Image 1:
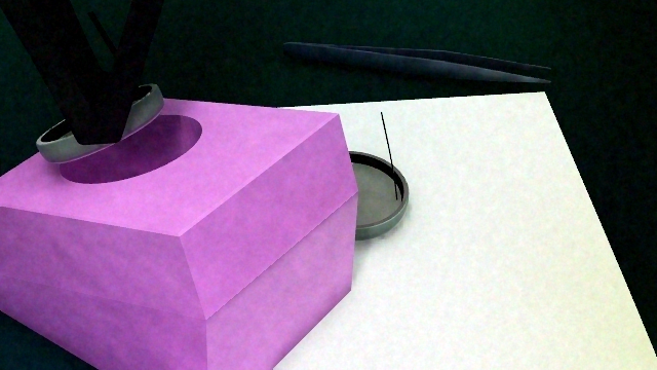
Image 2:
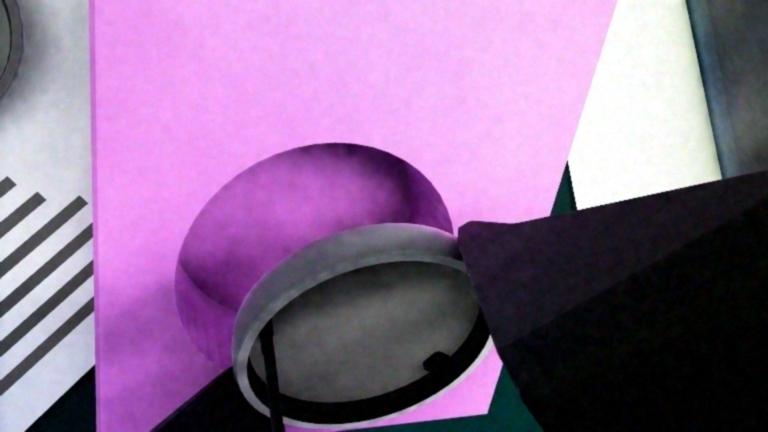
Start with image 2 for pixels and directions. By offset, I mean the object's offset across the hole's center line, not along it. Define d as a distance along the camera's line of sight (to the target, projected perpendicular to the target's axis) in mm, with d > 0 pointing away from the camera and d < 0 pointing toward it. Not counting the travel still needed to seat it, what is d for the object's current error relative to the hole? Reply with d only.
5.6

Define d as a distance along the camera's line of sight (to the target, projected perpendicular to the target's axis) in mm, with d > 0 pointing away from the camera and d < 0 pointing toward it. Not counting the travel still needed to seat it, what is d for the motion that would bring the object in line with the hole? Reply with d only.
-5.6

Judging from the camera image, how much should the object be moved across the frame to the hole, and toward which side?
3.6 mm toward the left

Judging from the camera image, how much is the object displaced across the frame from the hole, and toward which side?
3.6 mm toward the right

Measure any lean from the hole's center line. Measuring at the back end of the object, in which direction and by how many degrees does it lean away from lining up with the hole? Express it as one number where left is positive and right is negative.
+7°

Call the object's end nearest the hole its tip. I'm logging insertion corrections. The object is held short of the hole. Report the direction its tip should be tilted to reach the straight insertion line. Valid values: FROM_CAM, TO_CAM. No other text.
FROM_CAM

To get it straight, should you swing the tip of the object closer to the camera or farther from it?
farther

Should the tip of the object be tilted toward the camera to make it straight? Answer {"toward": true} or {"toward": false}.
{"toward": false}
